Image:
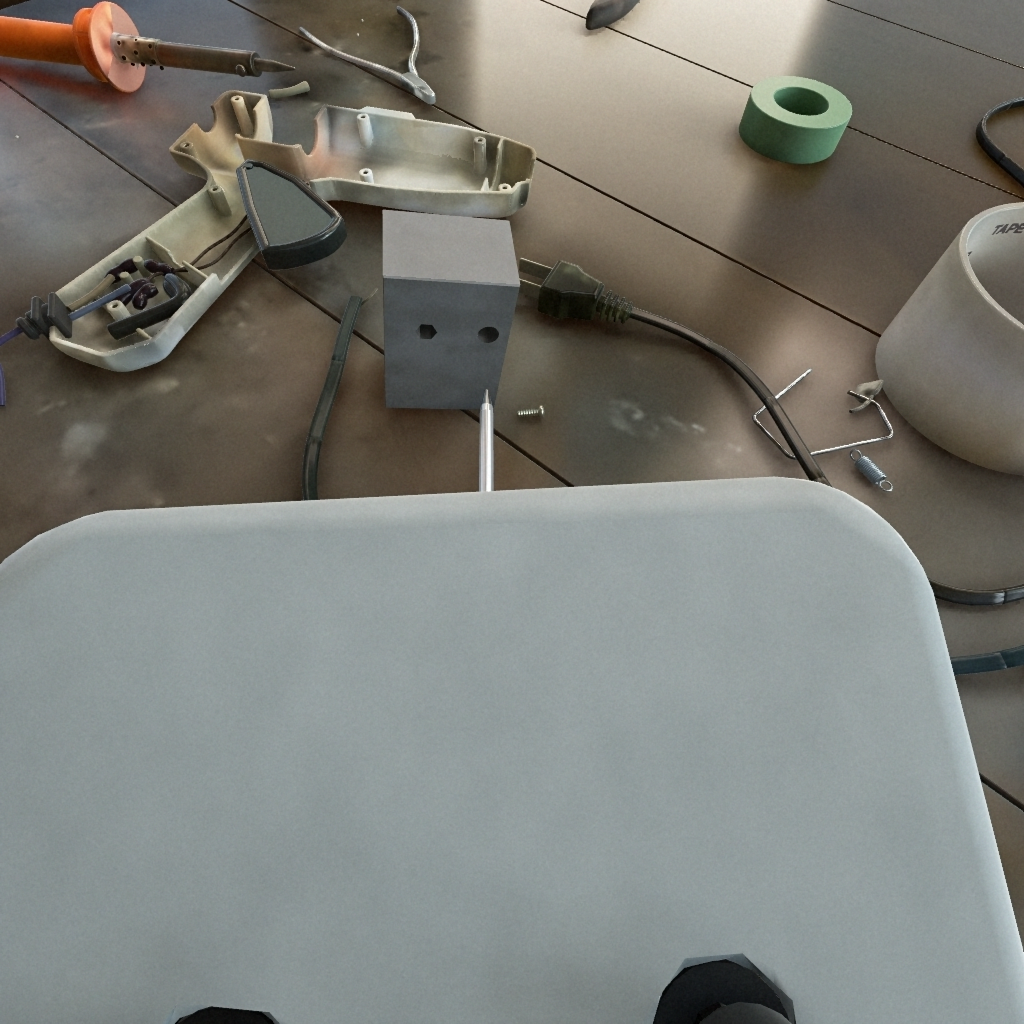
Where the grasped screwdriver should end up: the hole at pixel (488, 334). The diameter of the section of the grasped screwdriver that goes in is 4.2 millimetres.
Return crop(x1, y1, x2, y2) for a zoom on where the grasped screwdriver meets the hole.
crop(420, 320, 590, 490)
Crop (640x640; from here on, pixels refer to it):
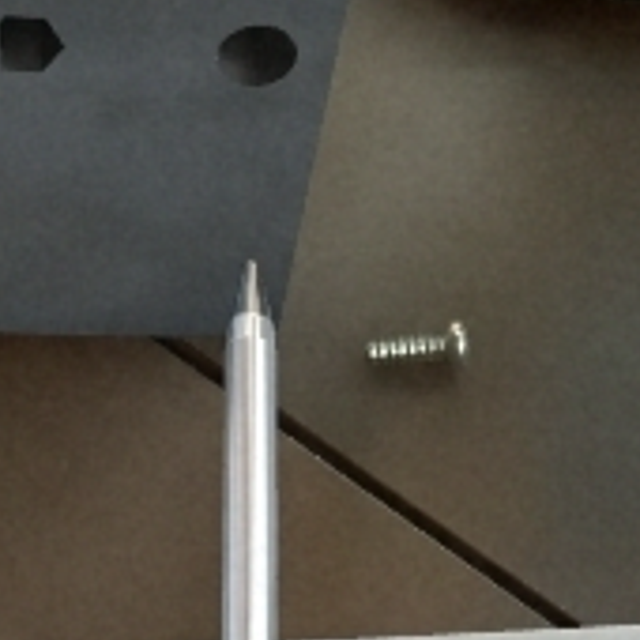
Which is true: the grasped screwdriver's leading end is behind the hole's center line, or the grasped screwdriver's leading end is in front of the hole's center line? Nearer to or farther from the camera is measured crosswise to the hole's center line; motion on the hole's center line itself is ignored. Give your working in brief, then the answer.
Leading end at (250, 264), hole at (256, 56)
Gap along the axis ≈ 14.6 mm
Pushed straight in, it lands at (236, 139)
Its miss has a component of 80.3 px away from the viewer
Scale that way ≈ 8.46 px/mm
Offset = 80.3 / 8.46 = 9.5 mm
Final answer: behind
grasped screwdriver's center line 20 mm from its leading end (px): (250, 454)
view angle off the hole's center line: 44°
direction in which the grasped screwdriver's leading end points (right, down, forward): [-0.02, -0.87, 0.49]
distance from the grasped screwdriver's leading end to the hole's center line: 9.8 mm
